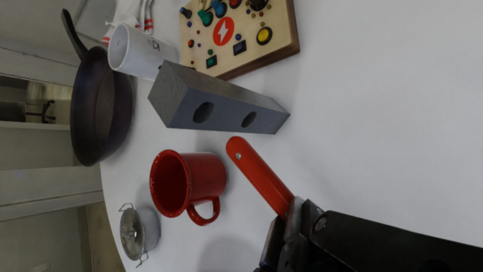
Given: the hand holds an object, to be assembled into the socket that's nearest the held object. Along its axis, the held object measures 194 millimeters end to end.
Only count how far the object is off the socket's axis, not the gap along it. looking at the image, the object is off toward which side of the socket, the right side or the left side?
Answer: the right side
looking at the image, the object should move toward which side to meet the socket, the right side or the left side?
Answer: the left side
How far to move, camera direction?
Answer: 12.4 mm toward the camera.
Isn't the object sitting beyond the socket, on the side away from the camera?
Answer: Yes
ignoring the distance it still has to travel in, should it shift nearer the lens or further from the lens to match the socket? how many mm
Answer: nearer the lens, 12.4 mm
